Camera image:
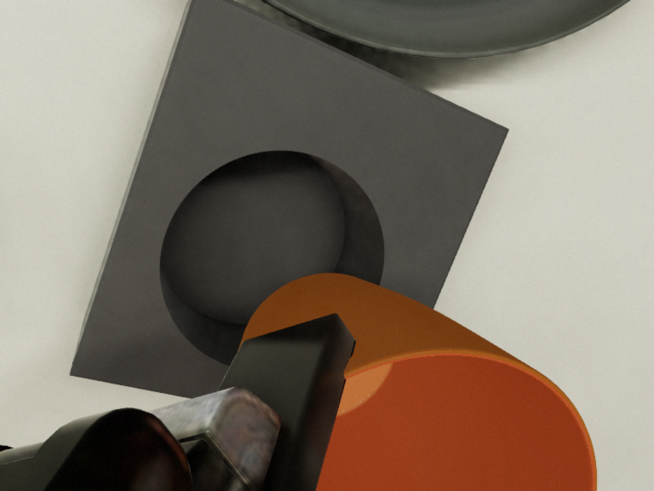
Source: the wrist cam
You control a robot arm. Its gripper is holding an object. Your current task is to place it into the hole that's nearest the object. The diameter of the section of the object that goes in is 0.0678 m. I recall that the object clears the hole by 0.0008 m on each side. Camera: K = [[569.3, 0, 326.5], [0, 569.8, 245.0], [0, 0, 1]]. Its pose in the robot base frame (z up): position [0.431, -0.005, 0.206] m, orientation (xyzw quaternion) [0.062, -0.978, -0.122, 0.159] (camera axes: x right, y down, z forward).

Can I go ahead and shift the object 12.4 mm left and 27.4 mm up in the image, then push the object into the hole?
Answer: Not yet. Swing the object's rear end 4° right, pivoting on its leading end. Then make that move, and slide it straight in.
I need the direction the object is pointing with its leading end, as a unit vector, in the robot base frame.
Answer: [-0.07, -0.03, -1.00]
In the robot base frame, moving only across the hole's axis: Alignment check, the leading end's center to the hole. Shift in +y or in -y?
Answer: -y
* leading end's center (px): [321, 349]
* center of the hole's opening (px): [278, 266]
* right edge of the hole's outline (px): [385, 256]
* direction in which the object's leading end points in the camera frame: [-0.22, -0.28, 0.93]
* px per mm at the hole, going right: 3.3
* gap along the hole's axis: 3.5 mm
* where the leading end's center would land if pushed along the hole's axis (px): [318, 344]
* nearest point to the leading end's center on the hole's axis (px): [281, 269]
